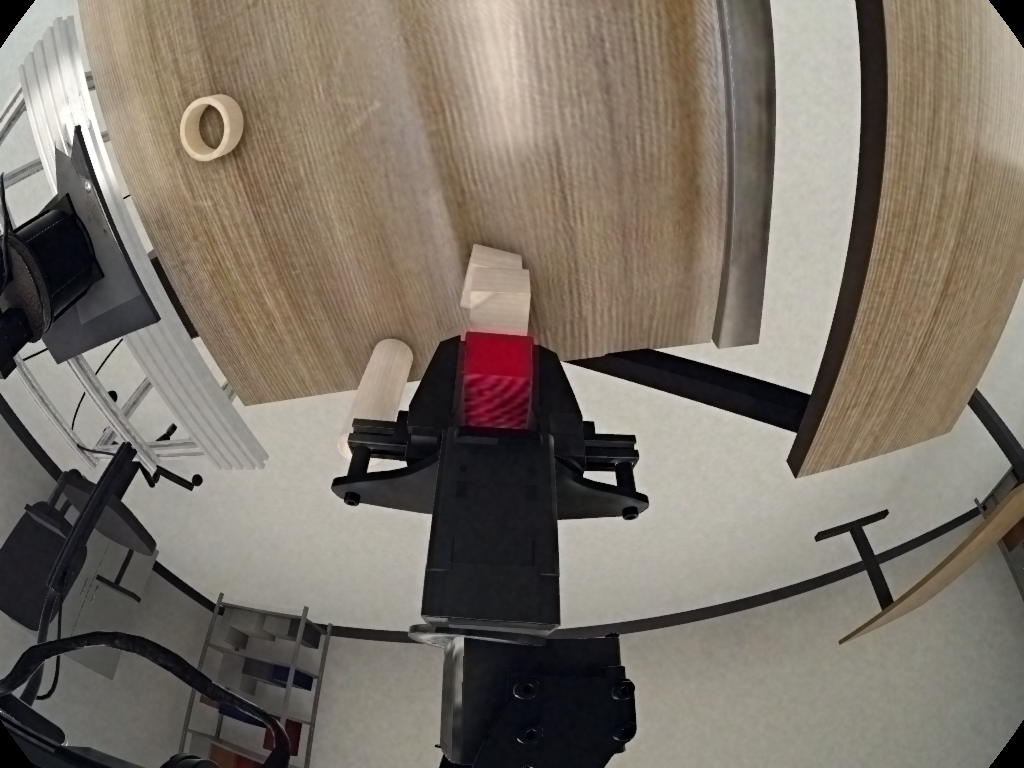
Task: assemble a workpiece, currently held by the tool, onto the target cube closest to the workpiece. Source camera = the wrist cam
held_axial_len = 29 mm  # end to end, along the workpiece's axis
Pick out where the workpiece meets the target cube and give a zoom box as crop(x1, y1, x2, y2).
crop(350, 210, 560, 420)
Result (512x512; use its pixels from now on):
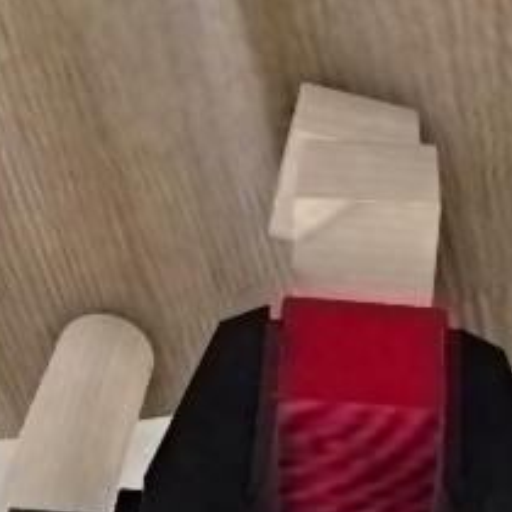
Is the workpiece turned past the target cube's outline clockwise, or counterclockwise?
clockwise
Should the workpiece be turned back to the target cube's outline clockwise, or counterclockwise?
counterclockwise
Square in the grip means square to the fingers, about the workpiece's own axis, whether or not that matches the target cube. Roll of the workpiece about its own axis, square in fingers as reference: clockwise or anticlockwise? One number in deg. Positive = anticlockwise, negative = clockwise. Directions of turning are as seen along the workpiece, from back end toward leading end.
-1
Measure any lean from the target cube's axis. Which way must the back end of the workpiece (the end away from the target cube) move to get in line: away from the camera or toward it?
Away from the camera
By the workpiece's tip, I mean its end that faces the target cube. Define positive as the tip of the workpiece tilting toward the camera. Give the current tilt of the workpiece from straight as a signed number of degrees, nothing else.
-4
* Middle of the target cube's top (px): [363, 264]
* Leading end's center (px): [359, 371]
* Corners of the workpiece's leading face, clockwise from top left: [282, 294], [449, 308], [429, 441], [276, 430]
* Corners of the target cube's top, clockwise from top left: [291, 197], [442, 204], [430, 326], [291, 319]
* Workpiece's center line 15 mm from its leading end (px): [357, 421]
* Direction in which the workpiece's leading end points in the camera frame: [-0.01, -0.60, 0.80]
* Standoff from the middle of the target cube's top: 37 mm
